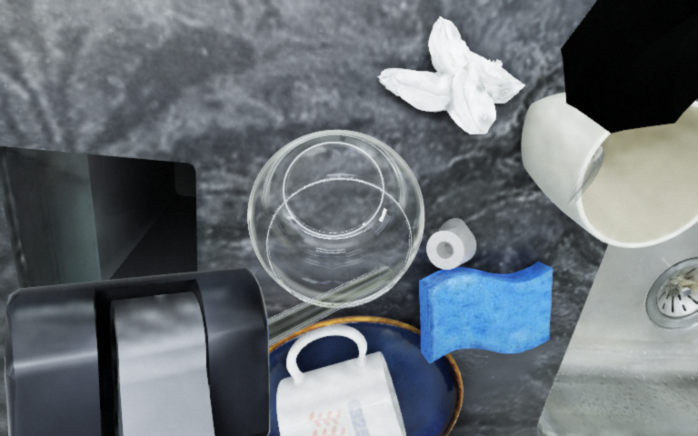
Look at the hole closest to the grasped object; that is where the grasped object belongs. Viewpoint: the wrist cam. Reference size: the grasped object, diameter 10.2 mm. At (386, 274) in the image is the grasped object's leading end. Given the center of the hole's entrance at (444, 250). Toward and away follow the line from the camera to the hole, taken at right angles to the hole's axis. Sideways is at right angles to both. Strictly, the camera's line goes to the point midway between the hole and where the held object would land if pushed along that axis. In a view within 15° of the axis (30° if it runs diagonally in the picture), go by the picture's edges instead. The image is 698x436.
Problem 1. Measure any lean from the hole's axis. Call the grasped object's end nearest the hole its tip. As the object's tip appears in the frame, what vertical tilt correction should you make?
Tip tilted down

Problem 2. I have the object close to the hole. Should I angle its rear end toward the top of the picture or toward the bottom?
Top

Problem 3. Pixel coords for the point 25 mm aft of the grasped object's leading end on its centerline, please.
(365, 284)

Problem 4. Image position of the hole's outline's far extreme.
(437, 253)

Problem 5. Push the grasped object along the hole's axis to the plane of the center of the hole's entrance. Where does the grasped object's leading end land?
(442, 250)

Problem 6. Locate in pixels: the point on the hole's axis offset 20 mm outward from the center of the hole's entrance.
(435, 254)

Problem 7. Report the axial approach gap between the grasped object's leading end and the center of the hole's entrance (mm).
94.4

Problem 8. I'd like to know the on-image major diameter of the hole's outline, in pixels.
18

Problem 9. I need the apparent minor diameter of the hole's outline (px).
16

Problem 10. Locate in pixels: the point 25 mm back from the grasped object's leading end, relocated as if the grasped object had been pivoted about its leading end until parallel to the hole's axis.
(365, 282)
